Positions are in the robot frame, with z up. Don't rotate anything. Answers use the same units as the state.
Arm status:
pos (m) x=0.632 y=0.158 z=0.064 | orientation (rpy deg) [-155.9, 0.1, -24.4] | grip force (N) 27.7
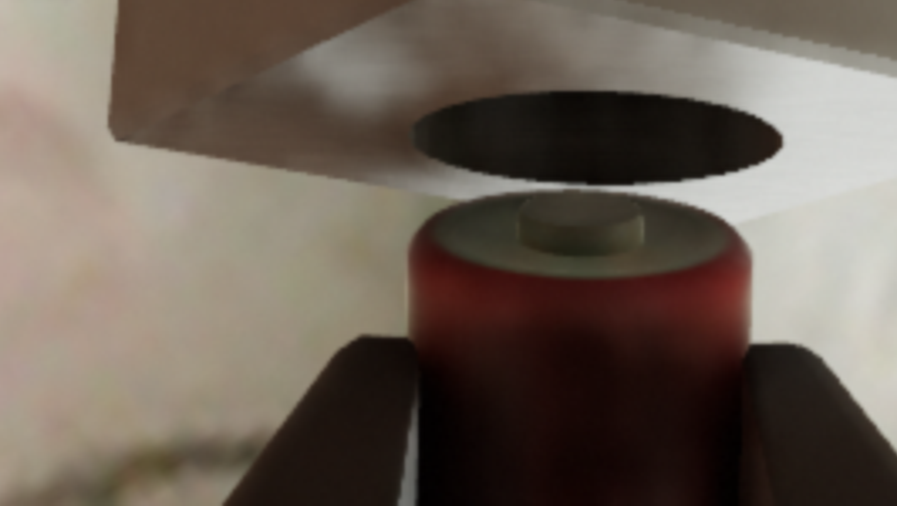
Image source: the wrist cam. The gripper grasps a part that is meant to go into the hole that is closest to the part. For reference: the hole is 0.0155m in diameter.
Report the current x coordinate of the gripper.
0.632

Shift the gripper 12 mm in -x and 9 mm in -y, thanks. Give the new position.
x=0.620 y=0.149 z=0.064
